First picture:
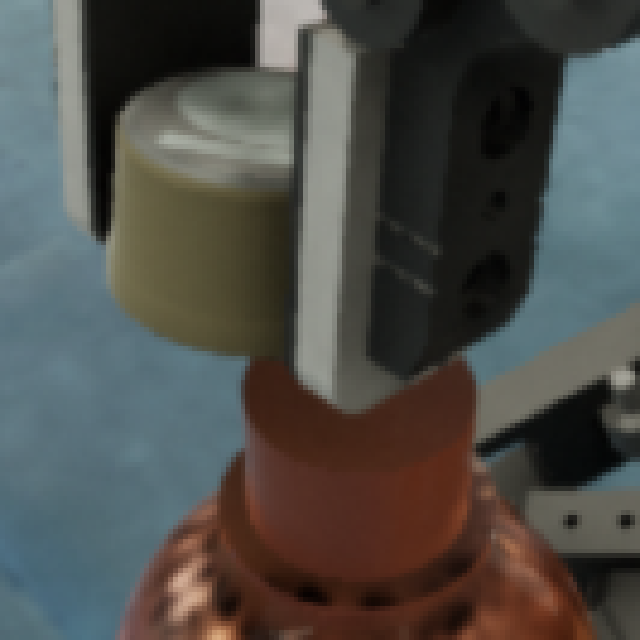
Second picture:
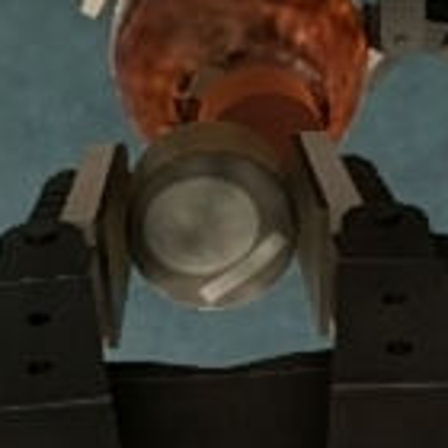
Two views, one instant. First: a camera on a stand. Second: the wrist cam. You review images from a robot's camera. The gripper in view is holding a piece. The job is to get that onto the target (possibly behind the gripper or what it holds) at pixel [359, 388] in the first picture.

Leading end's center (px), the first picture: [255, 277]
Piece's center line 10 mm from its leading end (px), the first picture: [261, 191]
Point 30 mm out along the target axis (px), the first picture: [366, 145]
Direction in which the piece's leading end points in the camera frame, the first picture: [-0.16, 0.81, 0.56]
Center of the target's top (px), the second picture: [266, 152]
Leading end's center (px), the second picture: [210, 199]
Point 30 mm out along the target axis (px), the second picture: [288, 227]
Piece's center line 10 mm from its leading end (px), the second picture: [211, 218]
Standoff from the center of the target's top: 10.2 mm
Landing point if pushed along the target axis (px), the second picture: [207, 174]
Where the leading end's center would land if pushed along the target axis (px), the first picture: [257, 352]
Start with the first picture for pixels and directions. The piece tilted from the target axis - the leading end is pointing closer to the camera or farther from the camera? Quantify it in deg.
7° closer
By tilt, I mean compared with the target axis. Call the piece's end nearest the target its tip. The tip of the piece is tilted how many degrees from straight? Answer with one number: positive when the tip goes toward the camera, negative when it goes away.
+7°
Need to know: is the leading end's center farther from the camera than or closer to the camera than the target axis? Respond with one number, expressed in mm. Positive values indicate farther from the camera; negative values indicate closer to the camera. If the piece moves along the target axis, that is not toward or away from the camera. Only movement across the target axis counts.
6.0
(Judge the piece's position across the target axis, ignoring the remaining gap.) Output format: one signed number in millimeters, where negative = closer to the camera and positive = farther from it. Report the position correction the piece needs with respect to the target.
-6.0
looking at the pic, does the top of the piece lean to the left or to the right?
right
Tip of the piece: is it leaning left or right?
Left.
